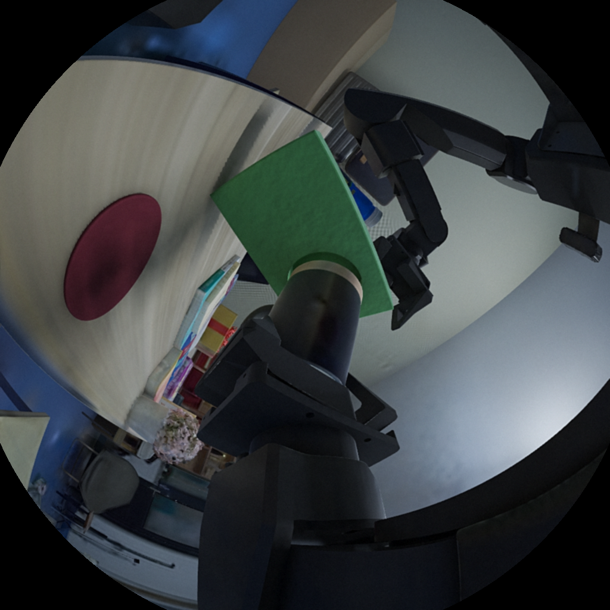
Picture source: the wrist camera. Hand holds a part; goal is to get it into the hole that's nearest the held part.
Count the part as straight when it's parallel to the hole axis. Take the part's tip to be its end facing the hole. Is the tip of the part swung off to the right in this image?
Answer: Yes.
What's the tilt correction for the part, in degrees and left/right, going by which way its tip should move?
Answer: 5° left
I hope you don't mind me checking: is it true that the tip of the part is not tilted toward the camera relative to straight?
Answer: No
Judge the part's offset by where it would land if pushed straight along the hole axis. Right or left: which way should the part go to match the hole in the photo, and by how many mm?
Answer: Left, 2 mm
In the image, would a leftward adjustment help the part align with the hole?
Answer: Yes
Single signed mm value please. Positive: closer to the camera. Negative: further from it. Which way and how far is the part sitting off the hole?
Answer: 3
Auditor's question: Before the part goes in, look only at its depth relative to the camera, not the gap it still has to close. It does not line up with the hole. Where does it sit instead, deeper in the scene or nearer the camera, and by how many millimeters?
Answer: Nearer the camera, 3 mm
